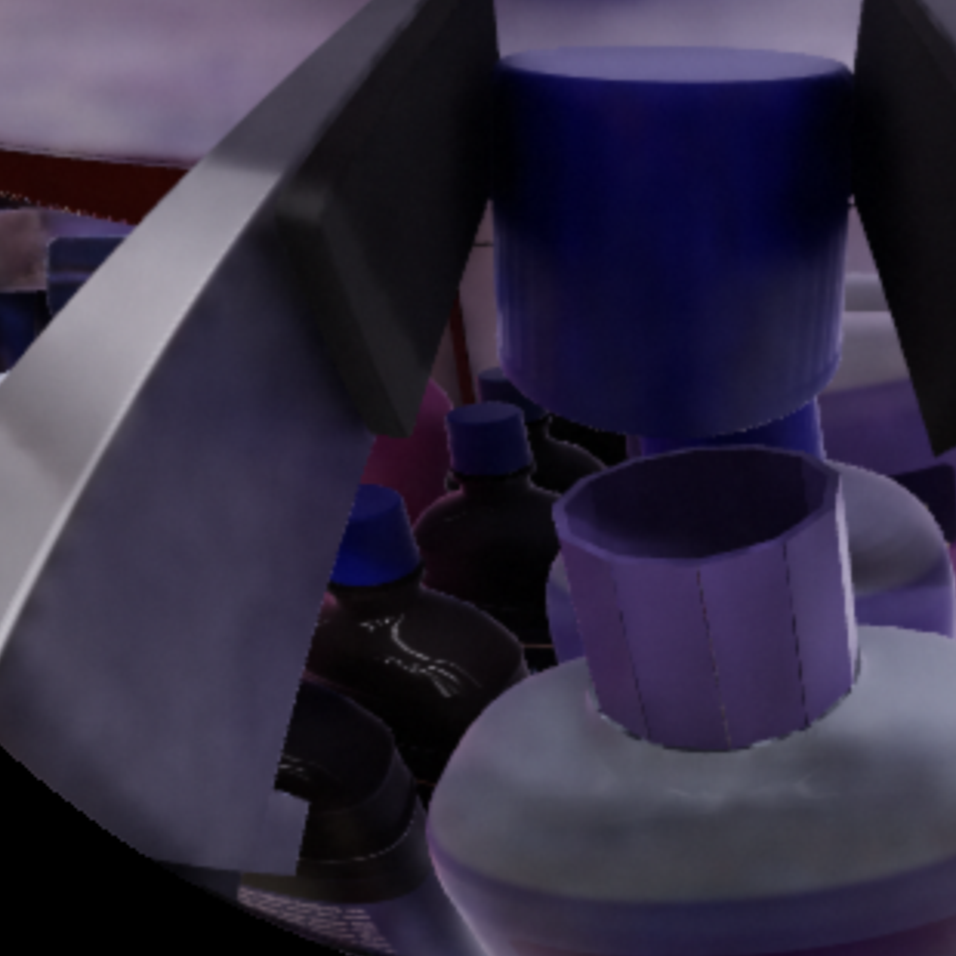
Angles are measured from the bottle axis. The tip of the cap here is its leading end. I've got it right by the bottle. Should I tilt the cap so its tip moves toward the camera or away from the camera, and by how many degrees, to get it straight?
Tip toward the camera, 16°
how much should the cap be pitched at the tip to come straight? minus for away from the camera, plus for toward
+16°
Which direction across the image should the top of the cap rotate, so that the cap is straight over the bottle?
Left
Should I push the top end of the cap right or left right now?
Left
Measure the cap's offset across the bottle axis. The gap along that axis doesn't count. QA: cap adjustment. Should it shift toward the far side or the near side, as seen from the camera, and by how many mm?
Near side, 3.2 mm
